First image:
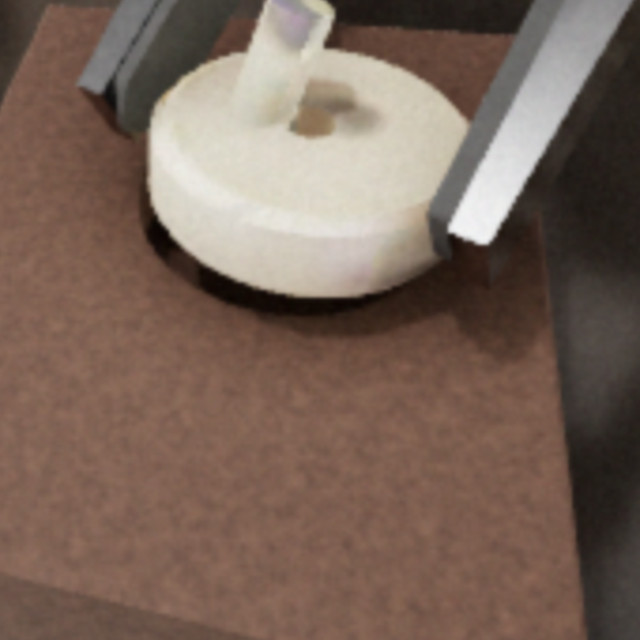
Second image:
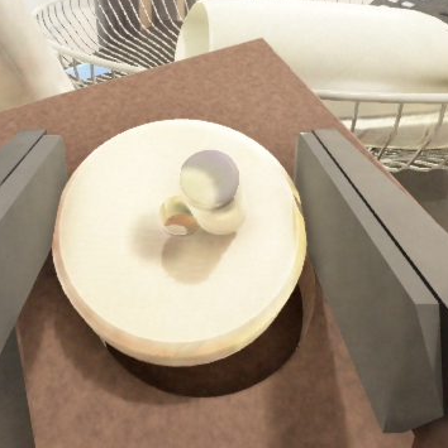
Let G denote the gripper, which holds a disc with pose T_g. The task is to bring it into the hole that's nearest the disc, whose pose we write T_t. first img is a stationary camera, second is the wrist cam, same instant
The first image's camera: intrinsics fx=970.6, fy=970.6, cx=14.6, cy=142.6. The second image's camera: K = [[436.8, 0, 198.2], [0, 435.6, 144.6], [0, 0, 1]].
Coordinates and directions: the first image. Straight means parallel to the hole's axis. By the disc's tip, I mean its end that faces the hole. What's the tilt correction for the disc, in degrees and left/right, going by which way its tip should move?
2° right
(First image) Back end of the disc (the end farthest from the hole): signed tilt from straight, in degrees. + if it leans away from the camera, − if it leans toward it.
6°
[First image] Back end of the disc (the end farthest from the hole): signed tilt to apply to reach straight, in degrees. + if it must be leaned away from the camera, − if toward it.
-6°
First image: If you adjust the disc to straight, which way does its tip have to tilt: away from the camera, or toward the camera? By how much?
Away from the camera, 6 degrees
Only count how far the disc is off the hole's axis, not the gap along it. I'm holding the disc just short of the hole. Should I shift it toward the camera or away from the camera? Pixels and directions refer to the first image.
I should shift it away from the camera.
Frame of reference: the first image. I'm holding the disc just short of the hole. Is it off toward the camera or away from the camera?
It's off toward the camera.
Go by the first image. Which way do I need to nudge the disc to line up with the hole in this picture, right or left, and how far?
Left, 2.0 mm
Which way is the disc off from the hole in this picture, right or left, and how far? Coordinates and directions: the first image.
Right, 2.0 mm
